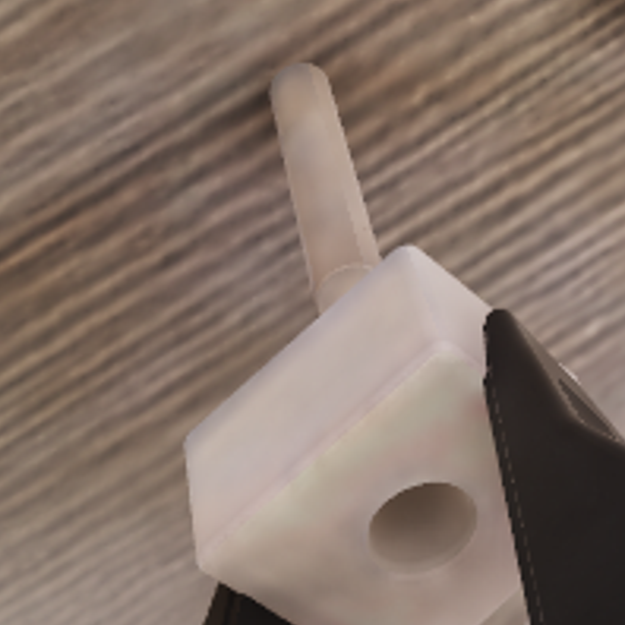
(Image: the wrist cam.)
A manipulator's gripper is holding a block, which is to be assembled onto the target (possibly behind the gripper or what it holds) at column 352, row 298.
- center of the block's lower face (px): (387, 410)
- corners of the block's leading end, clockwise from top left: (176, 442), (405, 234), (581, 380), (371, 571)
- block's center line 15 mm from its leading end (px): (420, 523)
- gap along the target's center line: 2.31 cm
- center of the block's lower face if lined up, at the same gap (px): (387, 437)
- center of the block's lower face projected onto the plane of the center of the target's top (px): (351, 273)
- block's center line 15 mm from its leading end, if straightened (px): (416, 522)

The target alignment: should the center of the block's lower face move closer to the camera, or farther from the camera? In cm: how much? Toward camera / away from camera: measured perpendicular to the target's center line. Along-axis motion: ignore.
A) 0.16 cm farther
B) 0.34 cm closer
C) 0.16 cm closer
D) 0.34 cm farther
D

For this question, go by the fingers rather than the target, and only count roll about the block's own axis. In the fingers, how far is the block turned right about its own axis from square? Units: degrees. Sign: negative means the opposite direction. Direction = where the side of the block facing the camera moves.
-1

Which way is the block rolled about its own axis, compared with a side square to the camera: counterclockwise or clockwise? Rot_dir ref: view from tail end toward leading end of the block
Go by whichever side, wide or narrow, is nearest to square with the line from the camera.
counterclockwise
